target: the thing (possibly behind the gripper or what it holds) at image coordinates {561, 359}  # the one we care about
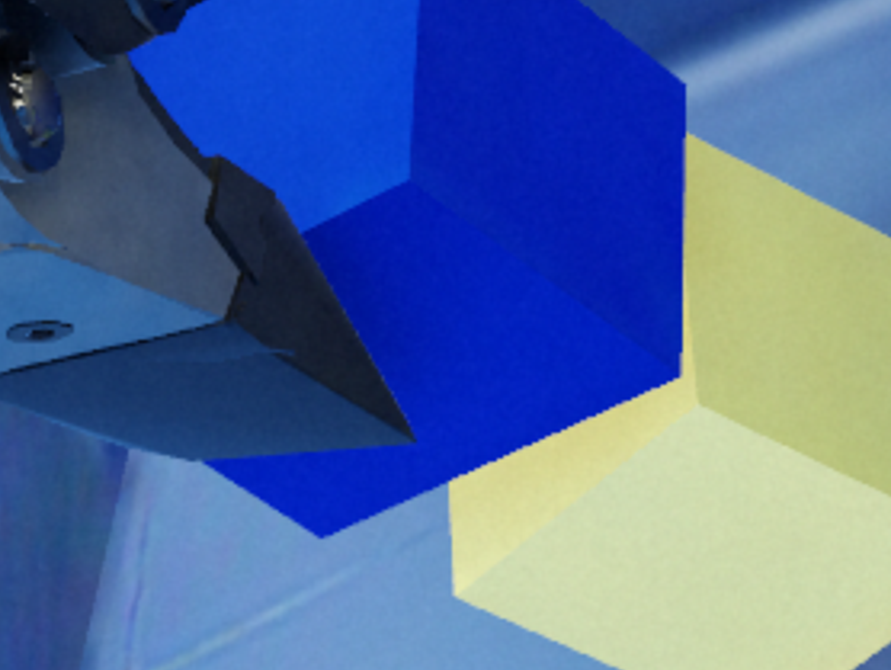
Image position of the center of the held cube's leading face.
(503, 312)

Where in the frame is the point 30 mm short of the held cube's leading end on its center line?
(234, 121)

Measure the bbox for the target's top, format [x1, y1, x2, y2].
[438, 123, 697, 598]

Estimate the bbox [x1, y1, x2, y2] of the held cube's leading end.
[321, 84, 686, 539]

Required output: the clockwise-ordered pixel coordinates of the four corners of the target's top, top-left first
(438, 319), (671, 123), (697, 404), (451, 598)

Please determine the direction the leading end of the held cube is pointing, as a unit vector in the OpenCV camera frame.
[0.65, 0.47, 0.60]

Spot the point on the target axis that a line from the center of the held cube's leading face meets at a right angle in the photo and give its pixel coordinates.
(518, 338)

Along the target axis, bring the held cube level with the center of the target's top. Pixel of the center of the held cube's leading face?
(546, 333)

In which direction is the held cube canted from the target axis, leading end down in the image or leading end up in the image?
Down

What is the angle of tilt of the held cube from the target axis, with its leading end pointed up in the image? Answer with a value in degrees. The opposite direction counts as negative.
-7

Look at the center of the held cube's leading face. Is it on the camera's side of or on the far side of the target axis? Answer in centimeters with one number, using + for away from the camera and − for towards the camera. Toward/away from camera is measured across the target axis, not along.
+0.38

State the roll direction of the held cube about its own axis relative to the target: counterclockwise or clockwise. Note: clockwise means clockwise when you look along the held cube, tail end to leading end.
Clockwise

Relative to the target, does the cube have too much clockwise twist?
Yes.

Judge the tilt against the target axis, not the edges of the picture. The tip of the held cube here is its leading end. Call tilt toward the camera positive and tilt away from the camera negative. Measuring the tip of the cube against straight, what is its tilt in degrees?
-7°

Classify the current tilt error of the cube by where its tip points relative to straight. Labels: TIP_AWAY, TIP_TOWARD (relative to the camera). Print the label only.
TIP_AWAY
